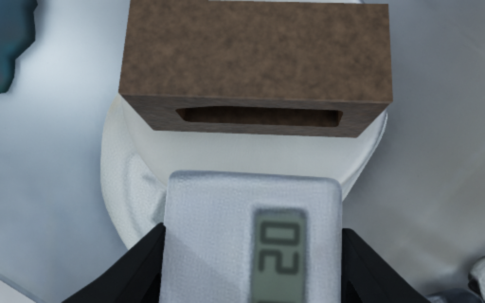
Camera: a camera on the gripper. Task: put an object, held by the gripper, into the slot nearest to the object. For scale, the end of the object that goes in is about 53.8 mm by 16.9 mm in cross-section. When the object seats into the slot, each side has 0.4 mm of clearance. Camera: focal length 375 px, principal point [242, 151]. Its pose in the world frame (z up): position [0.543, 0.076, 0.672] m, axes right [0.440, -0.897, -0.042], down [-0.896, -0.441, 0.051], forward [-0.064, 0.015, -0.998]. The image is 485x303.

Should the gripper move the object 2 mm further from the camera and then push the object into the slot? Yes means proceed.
No. Swing the object's rear end 3° nearer to the camera, pivoting on its leading end. Then make that move, and slide it straight in.

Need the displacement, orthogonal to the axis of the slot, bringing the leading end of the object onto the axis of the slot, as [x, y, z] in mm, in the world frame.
[-0.3, -0.5, -1.5]

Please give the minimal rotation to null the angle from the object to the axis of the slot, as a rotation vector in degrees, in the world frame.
[-1, 3, 1]

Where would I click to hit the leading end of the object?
[255, 175]

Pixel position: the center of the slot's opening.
[259, 116]

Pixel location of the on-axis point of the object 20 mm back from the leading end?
[252, 240]

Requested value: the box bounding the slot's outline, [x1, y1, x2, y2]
[176, 105, 342, 126]

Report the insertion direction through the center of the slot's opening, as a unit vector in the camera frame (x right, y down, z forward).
[0.05, -0.97, 0.23]

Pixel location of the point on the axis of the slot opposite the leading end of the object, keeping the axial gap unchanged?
[256, 175]

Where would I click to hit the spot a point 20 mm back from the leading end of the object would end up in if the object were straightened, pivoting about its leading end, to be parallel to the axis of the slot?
[252, 240]

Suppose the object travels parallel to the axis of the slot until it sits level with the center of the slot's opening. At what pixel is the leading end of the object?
[258, 114]
